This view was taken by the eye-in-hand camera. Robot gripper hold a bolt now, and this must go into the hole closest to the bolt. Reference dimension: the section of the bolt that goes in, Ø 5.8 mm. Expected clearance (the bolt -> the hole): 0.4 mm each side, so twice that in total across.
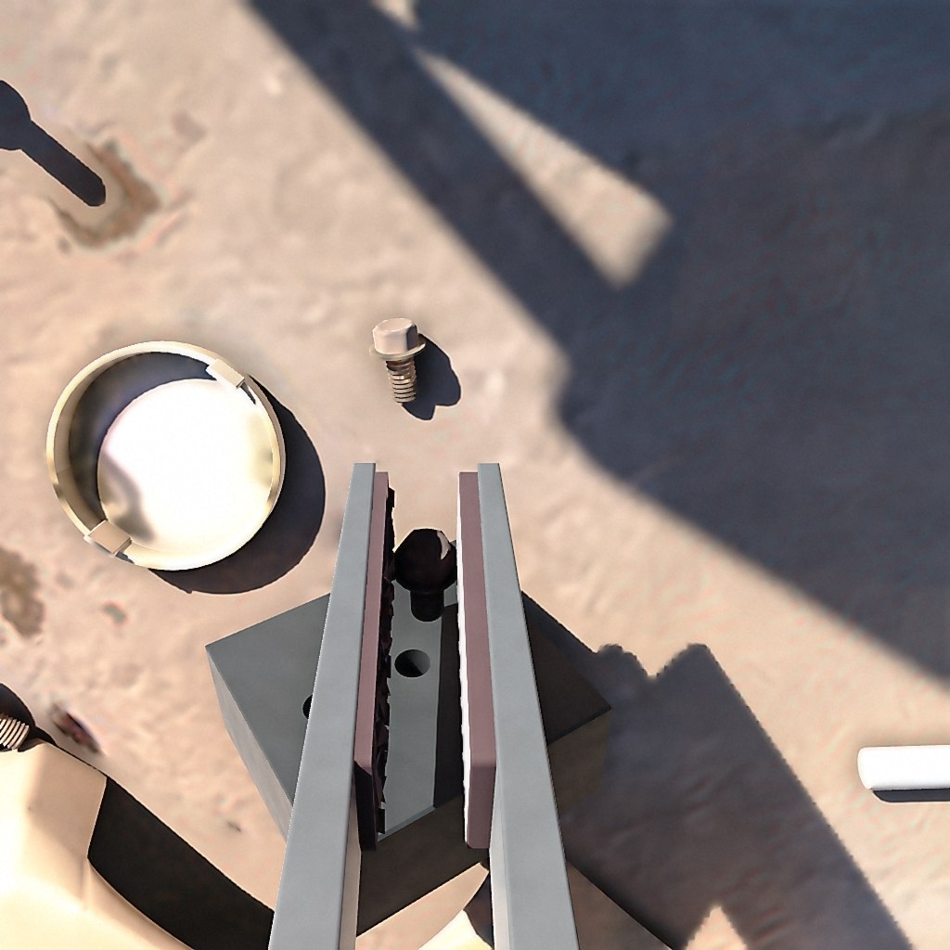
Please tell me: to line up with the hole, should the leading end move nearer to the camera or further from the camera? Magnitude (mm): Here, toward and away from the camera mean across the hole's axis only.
3.2 mm nearer
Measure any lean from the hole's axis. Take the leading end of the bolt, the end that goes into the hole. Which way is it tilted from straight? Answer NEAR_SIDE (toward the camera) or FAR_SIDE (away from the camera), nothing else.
FAR_SIDE
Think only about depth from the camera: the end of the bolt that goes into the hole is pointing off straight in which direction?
Away from the camera
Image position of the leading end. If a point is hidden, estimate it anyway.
[427, 609]
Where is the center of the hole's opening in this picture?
[412, 663]
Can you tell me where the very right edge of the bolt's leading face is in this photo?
[444, 609]
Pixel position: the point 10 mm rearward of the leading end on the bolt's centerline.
[426, 576]
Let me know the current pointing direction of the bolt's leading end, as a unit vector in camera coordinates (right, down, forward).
[-0.02, 0.67, 0.74]
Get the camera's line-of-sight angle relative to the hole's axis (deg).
40
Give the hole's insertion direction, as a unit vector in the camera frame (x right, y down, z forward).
[-0.01, 0.79, 0.62]
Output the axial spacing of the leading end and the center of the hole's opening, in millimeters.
10.2
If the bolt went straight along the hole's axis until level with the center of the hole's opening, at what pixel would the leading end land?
[428, 648]
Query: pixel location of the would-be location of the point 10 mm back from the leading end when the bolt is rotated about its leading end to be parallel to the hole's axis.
[426, 568]
